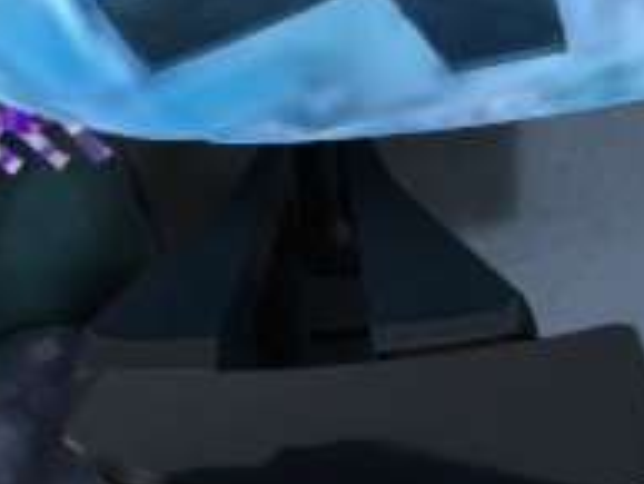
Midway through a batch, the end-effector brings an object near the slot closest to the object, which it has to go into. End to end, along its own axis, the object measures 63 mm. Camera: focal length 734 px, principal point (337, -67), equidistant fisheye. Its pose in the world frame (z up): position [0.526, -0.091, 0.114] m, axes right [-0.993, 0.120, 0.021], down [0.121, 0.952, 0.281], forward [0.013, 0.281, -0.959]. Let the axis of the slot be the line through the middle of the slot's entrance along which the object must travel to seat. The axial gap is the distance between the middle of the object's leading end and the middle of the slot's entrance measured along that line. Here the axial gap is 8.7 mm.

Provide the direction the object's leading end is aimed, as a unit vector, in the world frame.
[0.01, 0.94, 0.35]
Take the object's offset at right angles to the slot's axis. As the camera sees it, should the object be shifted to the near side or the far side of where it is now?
the near side
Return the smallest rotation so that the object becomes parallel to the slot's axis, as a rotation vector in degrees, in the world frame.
[-20, 0, 1]
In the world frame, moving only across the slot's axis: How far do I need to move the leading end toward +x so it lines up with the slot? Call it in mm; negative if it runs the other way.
-0.6
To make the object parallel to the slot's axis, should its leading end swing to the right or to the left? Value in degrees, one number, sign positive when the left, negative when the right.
-2
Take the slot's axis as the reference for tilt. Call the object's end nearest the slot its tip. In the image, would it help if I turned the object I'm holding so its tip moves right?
Yes
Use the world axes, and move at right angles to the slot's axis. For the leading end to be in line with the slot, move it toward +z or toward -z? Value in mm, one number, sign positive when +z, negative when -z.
10.3
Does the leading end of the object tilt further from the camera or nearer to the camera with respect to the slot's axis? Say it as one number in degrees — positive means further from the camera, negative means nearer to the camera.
-20
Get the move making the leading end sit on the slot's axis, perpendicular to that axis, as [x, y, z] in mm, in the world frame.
[-0.6, 0.0, 10.3]
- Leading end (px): (337, 277)
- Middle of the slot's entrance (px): (345, 334)
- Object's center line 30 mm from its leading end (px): (322, 151)
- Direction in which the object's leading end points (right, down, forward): [0.11, 0.99, -0.07]
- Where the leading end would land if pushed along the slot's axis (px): (342, 303)
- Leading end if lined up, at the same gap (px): (341, 308)
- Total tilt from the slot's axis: 20°
